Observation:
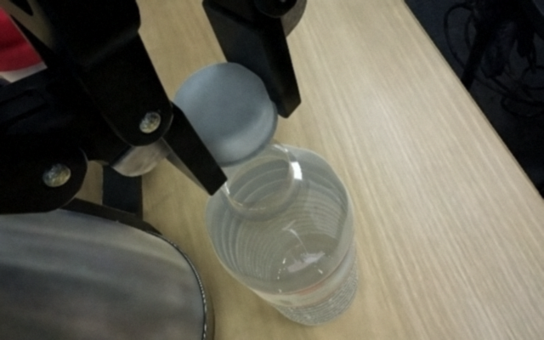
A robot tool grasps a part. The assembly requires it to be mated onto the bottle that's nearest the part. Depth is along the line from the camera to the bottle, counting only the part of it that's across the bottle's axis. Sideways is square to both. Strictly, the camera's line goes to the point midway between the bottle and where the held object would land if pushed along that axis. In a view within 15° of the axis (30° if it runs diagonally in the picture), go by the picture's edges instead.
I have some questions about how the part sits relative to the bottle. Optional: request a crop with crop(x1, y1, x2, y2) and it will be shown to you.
crop(120, 20, 360, 260)
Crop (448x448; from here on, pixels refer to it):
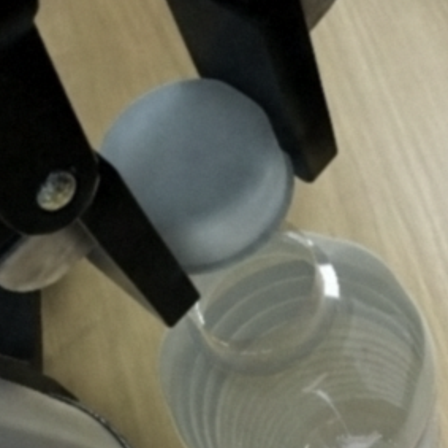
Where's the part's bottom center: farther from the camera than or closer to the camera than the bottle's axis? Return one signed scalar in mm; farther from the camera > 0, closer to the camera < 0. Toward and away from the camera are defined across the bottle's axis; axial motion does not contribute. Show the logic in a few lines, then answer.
Bottom at x=204, y=193, bottle at x=255, y=290
Gap along the axis ≈ 28.2 mm
Pushed straight on, it lands at x=246, y=271
Its miss has a component of 21.4 px farther from the camera
Scale that way ≈ 4.62 px/mm
Offset = 21.4 / 4.62 = 4.6 mm
Answer: 4.6
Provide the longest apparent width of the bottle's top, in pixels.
135 px
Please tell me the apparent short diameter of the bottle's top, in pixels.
119 px
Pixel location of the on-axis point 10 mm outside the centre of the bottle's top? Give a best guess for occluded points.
x=242, y=266
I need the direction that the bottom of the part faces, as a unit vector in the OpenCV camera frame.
[0.20, 0.44, 0.88]
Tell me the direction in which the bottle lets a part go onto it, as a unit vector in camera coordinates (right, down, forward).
[0.20, 0.43, 0.88]
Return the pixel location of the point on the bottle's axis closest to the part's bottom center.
x=214, y=214
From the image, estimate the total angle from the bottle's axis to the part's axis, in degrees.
1 deg
